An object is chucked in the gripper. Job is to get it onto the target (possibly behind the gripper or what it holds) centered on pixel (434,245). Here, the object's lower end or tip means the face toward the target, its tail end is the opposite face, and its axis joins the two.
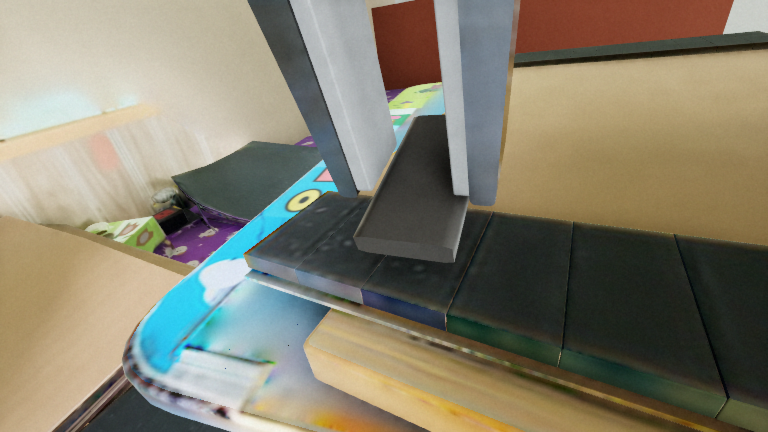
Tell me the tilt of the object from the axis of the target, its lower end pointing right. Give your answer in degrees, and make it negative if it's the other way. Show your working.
Lower end at (431, 182)
10 mm back along its center line: (424, 144)
If it were straight, that would be at (427, 138)
The difference has a component of 3.6 px left
At about 4.95 px/mm, that's 3.6 / 4.95 = 0.7 mm
Its tail end leans asin(0.7 / 10) = 4° that way, so its lower end points right
=> 4
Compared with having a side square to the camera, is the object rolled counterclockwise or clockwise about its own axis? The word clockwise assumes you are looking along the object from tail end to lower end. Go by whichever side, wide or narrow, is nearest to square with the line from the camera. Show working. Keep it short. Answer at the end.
Across its lower end, its midline runs from (392, 181) to (473, 184)
Square to the camera, that would run from (390, 190) to (473, 174)
So it's rolled about 20° clockwise
=> Clockwise
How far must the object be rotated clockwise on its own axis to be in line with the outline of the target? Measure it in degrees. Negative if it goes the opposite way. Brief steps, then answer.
Across its lower end, its midline runs from (392, 181) to (473, 184)
Matched to the target, that would run from (394, 178) to (472, 187)
So it's rolled about 6° counterclockwise
=> 6
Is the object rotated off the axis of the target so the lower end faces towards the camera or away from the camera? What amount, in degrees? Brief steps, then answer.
If it were straight, the object would be seen about 65° from end-on
It's seen about 51° from end-on
Its tail end leans 65 - 51 = 14° towards the camera, so its lower end points away from the camera
=> 14° away
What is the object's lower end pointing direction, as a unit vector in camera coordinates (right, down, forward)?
[0.23, 0.69, 0.68]
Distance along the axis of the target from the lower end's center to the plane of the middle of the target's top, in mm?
17.3 mm
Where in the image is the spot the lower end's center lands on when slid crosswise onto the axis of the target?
(429, 182)
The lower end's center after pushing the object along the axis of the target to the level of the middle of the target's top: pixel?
(435, 245)
